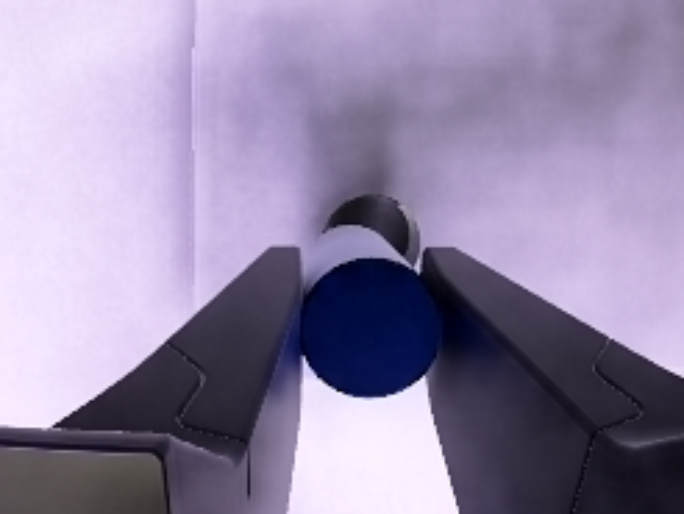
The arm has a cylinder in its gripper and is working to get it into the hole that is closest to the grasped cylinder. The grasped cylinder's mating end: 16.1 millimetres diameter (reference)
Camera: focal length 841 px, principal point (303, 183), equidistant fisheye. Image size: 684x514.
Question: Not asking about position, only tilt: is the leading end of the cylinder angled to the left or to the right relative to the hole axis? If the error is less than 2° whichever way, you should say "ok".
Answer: ok
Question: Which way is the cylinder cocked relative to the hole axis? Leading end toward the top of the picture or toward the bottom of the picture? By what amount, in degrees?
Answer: Down, 1°
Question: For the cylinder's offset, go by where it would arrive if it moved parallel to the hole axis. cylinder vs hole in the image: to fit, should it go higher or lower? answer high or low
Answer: high
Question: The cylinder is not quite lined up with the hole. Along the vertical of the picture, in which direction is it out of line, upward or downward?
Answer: Downward
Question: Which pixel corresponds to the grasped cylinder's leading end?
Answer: (350, 272)
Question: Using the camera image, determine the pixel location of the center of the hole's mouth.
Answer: (371, 244)
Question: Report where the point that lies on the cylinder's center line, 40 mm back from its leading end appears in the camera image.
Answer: (366, 315)
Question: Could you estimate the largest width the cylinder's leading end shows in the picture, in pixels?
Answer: 96 px
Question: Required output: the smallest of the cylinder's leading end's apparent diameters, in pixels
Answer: 93 px
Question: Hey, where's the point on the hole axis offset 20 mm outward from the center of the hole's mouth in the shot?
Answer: (383, 259)
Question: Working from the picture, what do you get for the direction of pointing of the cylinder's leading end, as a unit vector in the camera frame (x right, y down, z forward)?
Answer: [0.01, -0.02, 1.00]
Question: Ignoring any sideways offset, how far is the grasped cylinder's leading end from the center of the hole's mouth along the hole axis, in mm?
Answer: Can't tell exactly from nearly end-on: roughly 0 to 7 mm. A side view would settle it.
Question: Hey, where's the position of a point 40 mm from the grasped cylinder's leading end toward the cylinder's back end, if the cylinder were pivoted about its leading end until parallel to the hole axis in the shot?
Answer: (370, 321)
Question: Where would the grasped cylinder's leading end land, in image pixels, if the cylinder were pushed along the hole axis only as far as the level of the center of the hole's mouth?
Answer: (348, 269)
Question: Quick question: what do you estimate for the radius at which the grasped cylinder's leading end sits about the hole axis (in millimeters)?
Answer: 5.9 mm
